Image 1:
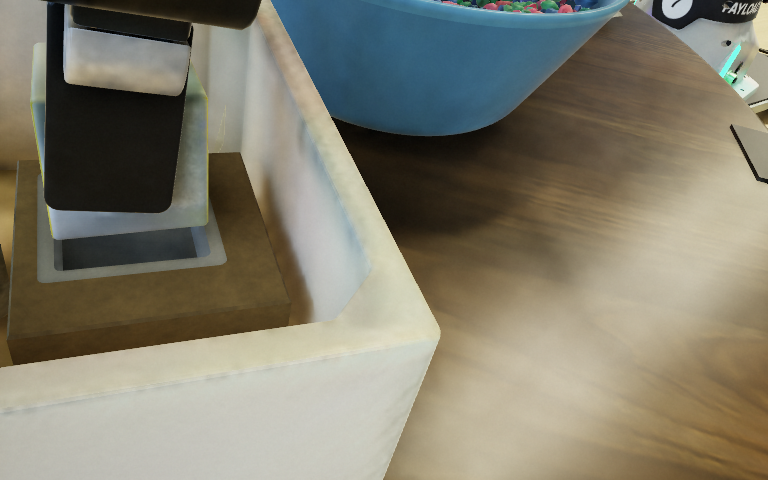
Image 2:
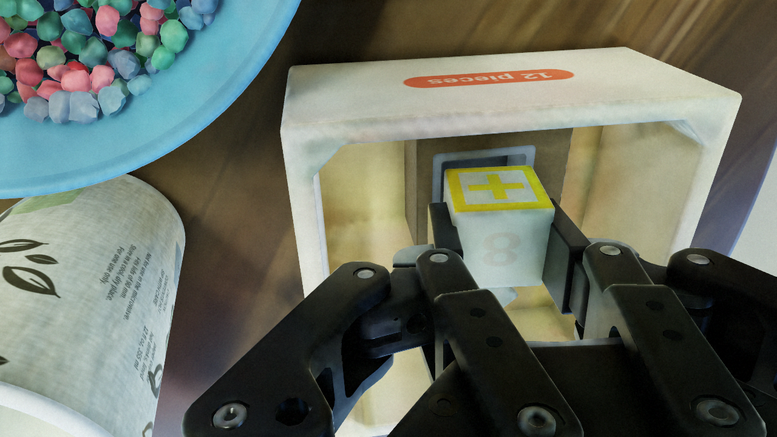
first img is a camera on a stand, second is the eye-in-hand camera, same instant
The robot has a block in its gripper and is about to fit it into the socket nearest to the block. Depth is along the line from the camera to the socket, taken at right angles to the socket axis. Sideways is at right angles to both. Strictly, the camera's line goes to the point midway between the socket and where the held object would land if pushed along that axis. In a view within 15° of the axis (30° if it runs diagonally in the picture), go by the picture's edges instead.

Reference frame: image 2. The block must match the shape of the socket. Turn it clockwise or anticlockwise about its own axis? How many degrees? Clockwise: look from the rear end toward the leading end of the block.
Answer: 0°
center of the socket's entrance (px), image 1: (129, 216)
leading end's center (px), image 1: (127, 196)
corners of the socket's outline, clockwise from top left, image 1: (52, 179), (191, 172), (211, 256), (52, 271)
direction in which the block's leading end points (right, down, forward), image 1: [-0.13, 0.82, 0.56]
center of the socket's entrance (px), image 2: (481, 196)
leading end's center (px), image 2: (484, 203)
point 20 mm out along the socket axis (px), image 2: (499, 225)
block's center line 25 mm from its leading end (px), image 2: (498, 245)
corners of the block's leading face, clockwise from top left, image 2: (443, 167), (531, 163), (522, 236), (441, 239)
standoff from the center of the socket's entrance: 5.3 mm
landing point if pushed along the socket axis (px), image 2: (480, 196)
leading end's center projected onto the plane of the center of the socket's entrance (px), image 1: (129, 215)
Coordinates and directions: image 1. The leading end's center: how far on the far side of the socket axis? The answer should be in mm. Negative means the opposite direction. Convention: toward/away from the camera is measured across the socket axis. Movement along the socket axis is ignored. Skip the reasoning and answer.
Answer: +0.4
